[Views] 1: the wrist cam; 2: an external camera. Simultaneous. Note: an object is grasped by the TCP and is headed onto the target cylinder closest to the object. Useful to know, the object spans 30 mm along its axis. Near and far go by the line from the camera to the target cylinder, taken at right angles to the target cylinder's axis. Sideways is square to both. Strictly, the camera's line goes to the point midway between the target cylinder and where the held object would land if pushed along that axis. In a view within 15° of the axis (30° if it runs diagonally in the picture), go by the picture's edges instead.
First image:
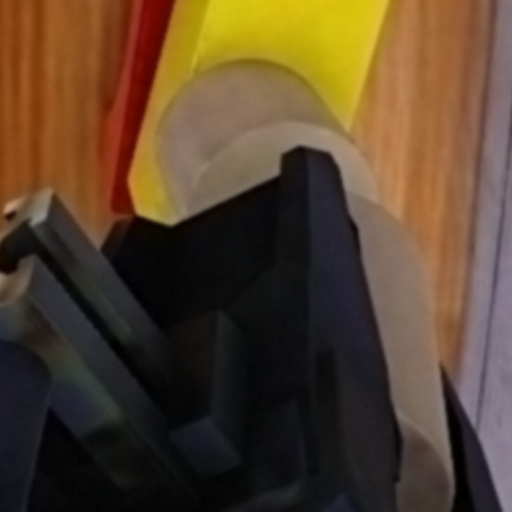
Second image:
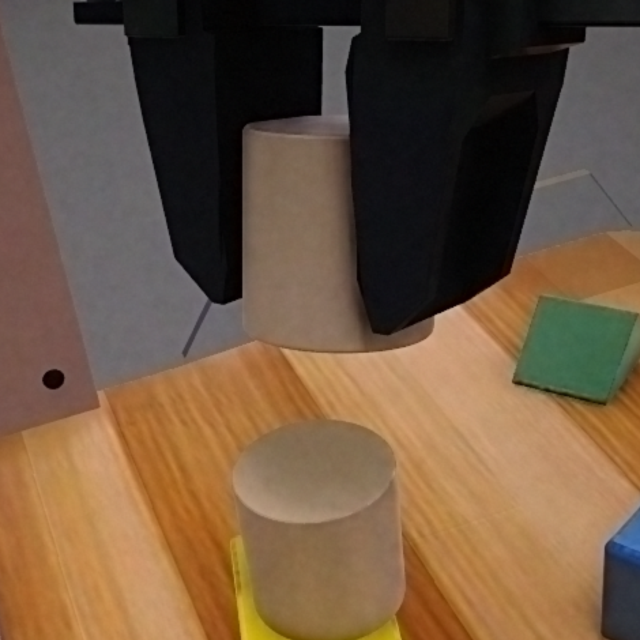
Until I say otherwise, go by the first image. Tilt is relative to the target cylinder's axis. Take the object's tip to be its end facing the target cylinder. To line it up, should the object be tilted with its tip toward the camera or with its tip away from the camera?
Tilt it 7° with its tip away from the camera.
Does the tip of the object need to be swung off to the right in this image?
No.
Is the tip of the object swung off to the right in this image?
Yes.
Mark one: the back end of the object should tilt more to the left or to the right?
right
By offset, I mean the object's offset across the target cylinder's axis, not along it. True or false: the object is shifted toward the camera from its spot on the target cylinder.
True
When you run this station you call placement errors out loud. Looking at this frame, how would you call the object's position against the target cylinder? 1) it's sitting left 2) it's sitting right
1
